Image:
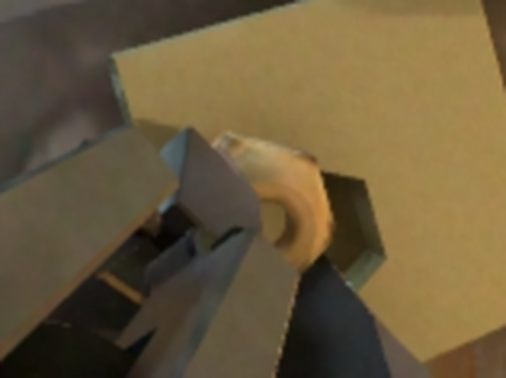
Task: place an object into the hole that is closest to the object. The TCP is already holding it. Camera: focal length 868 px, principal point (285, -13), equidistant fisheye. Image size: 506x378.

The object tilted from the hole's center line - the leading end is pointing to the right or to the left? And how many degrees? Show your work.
Leading end at (245, 207)
10 mm back along its center line: (256, 219)
If it were straight, that would be at (258, 216)
The difference has a component of 2.3 px to the left
At about 6.07 px/mm, that's 2.3 / 6.07 = 0.4 mm
Its tail end leans asin(0.4 / 10) = 2° that way, so its leading end points to the right
Final answer: right, 2°
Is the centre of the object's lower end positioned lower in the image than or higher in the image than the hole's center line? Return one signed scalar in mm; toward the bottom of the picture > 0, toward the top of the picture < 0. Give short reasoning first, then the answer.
Leading end at (245, 207), hole at (304, 245)
Gap along the axis ≈ 8.6 mm
Pushed straight in, it lands at (235, 199)
Its miss has a component of 49.0 px toward the top of the picture
Scale that way ≈ 5.29 px/mm
Offset = 49.0 / 5.29 = 9.3 mm
Final answer: -9.3
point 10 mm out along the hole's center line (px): (320, 256)
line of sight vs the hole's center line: 20°
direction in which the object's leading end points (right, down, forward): [-0.22, 0.04, 0.97]
